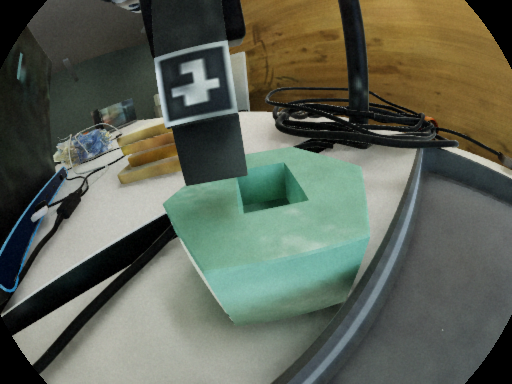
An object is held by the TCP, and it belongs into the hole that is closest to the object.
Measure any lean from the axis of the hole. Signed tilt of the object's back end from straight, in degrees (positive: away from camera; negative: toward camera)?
+6°
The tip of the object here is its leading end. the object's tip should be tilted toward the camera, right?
no
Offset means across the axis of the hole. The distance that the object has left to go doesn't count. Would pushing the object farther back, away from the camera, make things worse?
No
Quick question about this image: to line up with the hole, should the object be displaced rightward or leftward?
It should be displaced rightward.
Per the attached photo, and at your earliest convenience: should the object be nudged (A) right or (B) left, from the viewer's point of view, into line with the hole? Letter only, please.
A
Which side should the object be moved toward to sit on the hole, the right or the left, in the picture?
right
